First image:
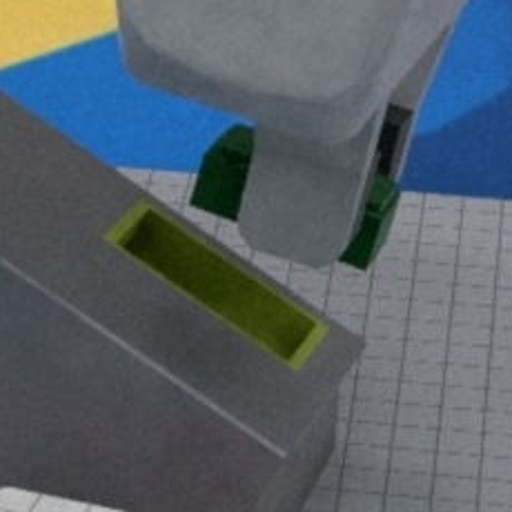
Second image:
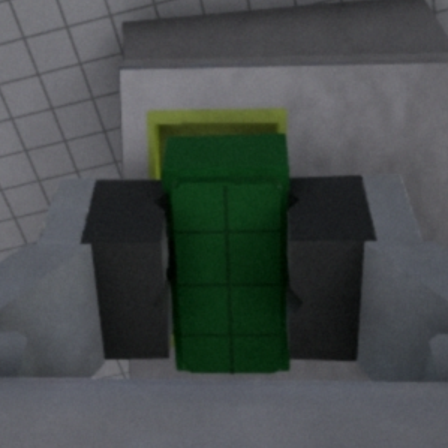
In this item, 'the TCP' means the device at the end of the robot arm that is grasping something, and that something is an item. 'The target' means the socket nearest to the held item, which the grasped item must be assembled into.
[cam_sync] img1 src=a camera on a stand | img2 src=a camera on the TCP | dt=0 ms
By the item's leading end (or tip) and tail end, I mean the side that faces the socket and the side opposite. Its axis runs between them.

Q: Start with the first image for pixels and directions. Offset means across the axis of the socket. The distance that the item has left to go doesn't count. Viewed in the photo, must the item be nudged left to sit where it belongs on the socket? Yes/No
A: Yes
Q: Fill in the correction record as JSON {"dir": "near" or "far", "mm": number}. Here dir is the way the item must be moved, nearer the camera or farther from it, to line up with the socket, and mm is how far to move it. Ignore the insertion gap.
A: {"dir": "far", "mm": 2.2}
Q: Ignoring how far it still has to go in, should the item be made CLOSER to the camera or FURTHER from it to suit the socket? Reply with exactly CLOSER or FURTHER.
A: FURTHER
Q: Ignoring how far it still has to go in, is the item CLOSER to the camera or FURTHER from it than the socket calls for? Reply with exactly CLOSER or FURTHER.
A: CLOSER
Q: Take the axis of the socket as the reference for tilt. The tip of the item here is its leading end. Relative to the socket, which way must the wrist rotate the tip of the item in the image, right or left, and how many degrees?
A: Left, 15 degrees
